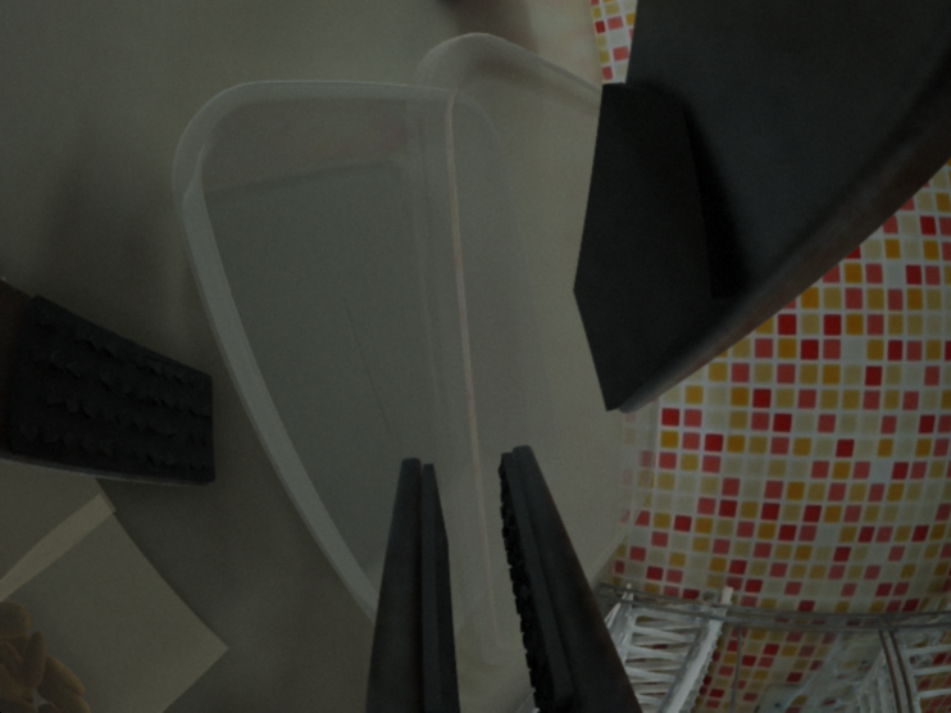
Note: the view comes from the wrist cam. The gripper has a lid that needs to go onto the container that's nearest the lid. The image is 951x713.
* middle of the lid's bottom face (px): [587, 374]
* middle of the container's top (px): [453, 375]
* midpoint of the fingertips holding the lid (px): [471, 499]
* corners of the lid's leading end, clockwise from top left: [399, 10], [645, 121], [640, 502], [477, 684]
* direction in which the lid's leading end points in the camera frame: [-0.75, -0.12, 0.65]
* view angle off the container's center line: 52 deg
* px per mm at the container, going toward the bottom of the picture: 3.5
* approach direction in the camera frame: [-0.84, -0.01, 0.55]
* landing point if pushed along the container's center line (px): [494, 370]
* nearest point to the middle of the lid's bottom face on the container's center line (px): [557, 382]

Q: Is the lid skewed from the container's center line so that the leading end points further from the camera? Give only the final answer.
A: yes

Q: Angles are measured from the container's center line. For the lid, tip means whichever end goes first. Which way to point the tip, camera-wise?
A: Toward the camera.

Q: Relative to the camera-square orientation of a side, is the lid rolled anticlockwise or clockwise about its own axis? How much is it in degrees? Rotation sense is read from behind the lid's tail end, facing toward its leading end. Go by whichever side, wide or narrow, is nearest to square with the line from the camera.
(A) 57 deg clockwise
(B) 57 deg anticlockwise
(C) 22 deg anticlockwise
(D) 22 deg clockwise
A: C

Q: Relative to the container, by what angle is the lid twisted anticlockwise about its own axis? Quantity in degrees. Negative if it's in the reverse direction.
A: -9

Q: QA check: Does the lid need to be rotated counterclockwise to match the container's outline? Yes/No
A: Yes

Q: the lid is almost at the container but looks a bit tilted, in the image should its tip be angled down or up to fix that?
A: its tip should be angled down.

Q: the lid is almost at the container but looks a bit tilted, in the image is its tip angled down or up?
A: its tip is angled up.

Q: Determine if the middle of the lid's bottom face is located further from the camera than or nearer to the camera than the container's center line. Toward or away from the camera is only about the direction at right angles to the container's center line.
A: further

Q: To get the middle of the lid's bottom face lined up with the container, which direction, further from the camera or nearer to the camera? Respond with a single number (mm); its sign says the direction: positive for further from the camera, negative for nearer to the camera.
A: -22
